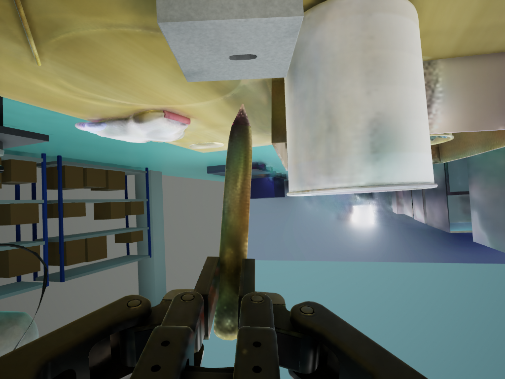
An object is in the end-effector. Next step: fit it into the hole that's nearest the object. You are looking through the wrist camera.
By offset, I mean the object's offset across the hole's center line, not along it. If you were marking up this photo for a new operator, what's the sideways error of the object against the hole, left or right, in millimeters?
Left, 1.5 mm

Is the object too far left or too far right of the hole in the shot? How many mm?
Left, 1.5 mm

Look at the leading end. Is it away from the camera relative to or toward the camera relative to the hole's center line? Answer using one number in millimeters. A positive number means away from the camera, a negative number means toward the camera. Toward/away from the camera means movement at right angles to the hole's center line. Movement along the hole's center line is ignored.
-0.1

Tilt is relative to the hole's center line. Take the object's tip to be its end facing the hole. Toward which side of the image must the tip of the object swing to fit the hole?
Left

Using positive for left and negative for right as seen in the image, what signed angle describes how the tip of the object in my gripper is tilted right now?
-6°

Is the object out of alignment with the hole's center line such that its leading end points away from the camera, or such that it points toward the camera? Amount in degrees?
Away, 12°

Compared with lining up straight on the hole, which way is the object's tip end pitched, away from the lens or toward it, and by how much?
Away from the lens, 12°
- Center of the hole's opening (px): (242, 57)
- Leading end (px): (242, 103)
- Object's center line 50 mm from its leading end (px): (237, 180)
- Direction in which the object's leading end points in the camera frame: [0.05, -0.96, 0.26]
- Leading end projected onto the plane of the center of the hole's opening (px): (240, 57)
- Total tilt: 14°
